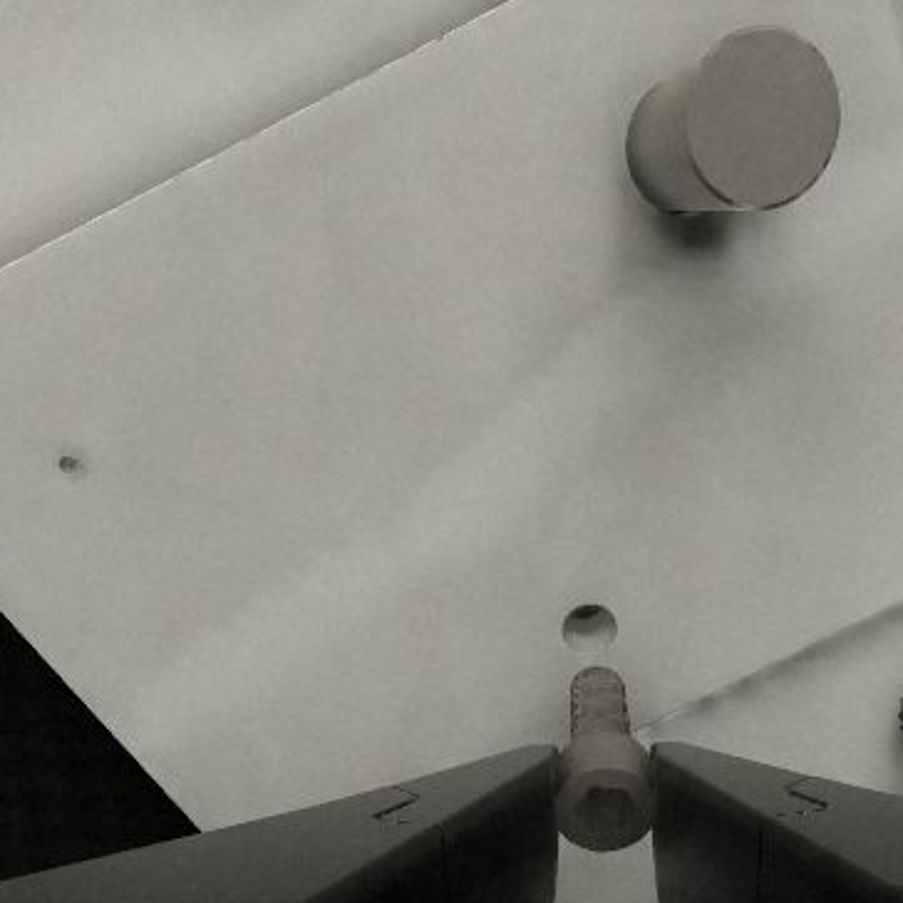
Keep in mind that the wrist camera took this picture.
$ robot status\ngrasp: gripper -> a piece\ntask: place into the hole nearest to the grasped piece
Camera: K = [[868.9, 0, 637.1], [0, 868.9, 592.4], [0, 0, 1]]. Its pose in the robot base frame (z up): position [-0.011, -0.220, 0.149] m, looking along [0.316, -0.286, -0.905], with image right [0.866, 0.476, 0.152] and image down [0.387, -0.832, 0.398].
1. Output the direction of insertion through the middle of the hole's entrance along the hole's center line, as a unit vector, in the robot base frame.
[0.00, 0.00, -1.00]

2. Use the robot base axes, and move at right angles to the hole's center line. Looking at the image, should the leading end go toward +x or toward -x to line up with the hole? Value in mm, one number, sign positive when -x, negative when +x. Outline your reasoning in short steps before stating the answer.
Move to the right ≈ 0.9 mm, along [0.78, 0.63, 0.00]
Move away from the viewer ≈ -1.6 mm, along [0.63, -0.78, 0.00]
x: 0.9 × 0.78 + -1.6 × 0.63 = -0.3 mm
So: 0.3

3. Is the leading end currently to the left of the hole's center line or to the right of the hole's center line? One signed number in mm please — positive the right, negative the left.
-0.9

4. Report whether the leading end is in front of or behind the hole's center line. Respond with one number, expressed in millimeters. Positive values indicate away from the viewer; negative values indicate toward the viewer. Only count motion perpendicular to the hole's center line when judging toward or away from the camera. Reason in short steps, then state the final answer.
Leading end at (597, 689), hole at (589, 630)
Gap along the axis ≈ 16.6 mm
Pushed straight in, it lands at (586, 639)
Its miss has a component of 8.8 px away from the viewer
Scale that way ≈ 5.36 px/mm
Offset = 8.8 / 5.36 = 1.6 mm
So: 1.6

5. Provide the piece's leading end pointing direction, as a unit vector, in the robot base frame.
[0.06, 0.05, -1.00]

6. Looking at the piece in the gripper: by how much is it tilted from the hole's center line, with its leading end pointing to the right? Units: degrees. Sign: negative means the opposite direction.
4

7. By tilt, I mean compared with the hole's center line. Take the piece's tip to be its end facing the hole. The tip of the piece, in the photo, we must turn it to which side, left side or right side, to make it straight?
left

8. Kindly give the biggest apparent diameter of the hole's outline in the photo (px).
54

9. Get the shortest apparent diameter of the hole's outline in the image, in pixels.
48

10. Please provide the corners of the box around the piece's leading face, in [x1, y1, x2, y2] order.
[570, 665, 624, 712]

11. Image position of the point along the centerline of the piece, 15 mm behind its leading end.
(601, 747)

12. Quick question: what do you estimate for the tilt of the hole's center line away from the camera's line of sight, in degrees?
27

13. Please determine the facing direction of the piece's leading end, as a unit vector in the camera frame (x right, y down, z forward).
[-0.08, -0.41, 0.91]

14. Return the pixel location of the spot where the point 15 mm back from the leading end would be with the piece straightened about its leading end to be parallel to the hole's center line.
(610, 745)

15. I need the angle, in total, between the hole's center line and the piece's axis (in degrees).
4

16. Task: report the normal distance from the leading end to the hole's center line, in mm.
1.9
